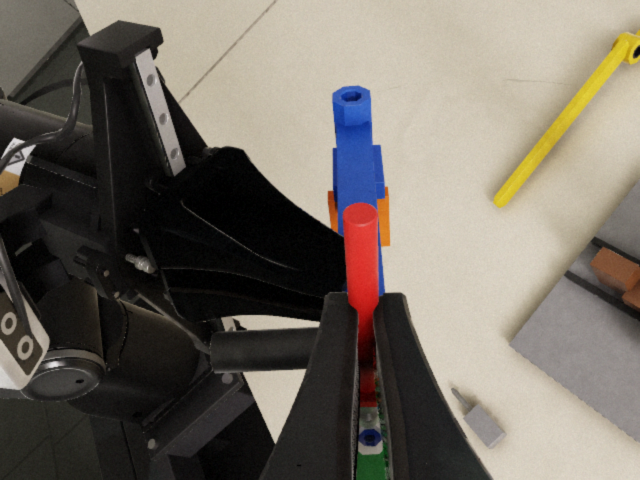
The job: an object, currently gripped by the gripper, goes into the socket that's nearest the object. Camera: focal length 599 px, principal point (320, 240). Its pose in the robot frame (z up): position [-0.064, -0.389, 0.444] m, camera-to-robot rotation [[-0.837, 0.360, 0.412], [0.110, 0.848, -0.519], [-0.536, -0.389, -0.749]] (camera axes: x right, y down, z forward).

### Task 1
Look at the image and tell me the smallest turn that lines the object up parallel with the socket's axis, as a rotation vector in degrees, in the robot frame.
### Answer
[0, 1, 0]
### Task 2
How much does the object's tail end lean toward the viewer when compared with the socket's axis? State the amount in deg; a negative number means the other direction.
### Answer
0
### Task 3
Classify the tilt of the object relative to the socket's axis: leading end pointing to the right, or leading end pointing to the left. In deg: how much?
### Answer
Left, 1°
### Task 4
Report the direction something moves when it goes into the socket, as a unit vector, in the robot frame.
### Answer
[0.47, 0.24, -0.85]
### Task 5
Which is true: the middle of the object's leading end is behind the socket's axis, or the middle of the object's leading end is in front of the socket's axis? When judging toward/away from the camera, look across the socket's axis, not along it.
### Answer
Behind
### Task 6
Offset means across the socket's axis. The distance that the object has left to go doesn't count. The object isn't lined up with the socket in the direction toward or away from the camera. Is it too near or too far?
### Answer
Too far
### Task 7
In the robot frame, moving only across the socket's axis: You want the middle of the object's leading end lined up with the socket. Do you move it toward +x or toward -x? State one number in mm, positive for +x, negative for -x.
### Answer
-0.3
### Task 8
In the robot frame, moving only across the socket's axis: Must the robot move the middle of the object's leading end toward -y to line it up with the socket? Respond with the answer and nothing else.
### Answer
No
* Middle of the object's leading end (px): (368, 423)
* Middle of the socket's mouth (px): (369, 435)
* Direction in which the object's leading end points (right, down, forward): [0.07, 0.71, 0.70]
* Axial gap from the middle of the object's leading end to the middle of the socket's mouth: 3.0 mm
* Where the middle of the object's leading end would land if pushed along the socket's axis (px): (368, 429)
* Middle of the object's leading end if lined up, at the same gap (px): (369, 430)
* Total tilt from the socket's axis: 1°
